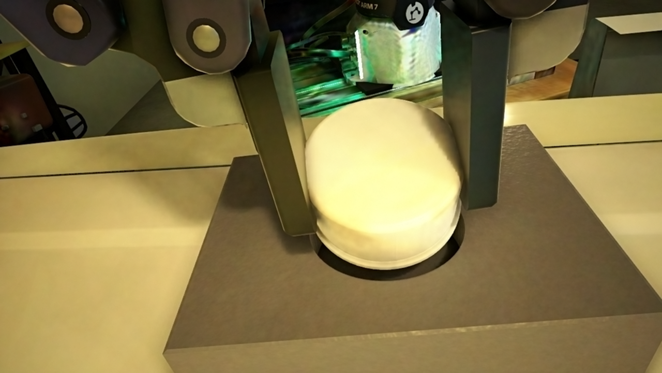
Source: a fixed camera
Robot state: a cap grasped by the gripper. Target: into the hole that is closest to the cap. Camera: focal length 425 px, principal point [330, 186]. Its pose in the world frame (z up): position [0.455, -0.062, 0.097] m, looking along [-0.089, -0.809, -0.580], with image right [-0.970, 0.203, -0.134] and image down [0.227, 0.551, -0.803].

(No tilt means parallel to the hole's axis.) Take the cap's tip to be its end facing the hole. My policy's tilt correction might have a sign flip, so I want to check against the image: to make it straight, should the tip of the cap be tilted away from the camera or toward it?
The tip should be tilted toward the camera.
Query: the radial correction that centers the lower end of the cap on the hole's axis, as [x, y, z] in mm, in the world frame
[-0.1, -0.4, 0.0]
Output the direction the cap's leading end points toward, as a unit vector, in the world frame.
[-0.11, -0.42, -0.90]
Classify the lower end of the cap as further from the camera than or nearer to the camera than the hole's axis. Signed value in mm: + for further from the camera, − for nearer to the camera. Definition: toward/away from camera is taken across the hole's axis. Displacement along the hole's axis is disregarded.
0
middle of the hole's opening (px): [384, 224]
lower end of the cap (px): [382, 200]
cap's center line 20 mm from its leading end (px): [378, 158]
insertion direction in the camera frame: [0.13, 0.80, 0.58]
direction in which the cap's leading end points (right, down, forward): [0.14, 0.47, 0.87]
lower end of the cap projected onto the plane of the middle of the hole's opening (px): [384, 225]
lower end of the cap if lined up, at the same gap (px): [382, 199]
